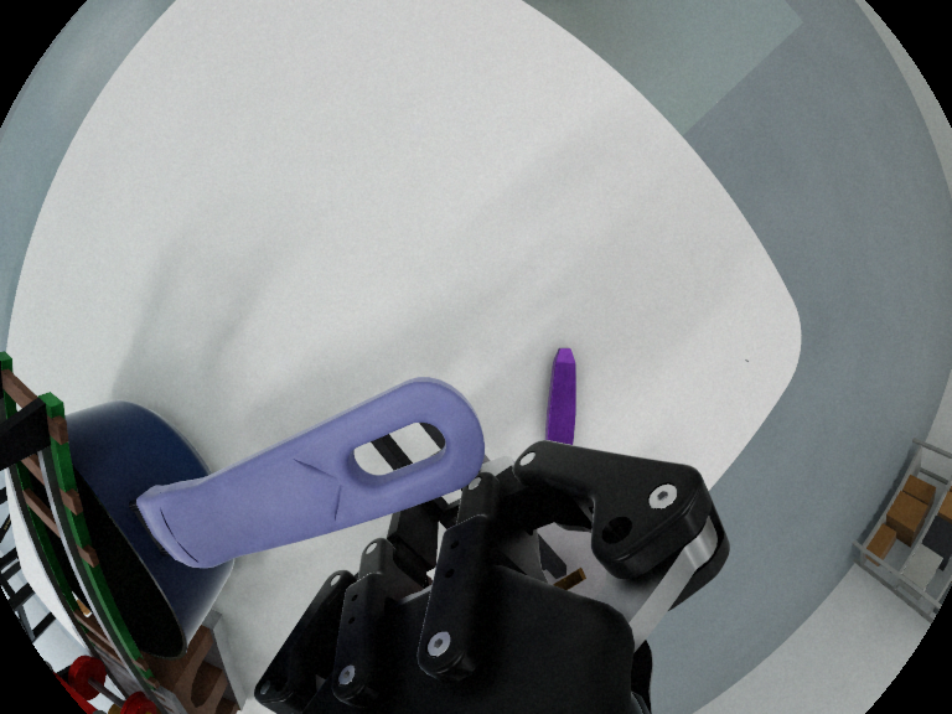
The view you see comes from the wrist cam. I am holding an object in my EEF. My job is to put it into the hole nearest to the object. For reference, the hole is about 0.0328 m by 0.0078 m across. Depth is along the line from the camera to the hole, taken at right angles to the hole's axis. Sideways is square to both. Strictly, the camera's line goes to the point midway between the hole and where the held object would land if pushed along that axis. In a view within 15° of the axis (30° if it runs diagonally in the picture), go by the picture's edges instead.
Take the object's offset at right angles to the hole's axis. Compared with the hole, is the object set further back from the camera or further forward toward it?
Further back

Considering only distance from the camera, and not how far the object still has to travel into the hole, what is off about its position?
It is too far from the camera

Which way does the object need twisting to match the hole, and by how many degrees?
Counterclockwise, 16°

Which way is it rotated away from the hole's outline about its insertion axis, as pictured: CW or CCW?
CW

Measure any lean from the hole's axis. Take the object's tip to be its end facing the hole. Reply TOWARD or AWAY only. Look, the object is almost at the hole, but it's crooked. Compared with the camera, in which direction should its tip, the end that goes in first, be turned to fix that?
AWAY

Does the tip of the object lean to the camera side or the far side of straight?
It leans to the camera side, by 5°.
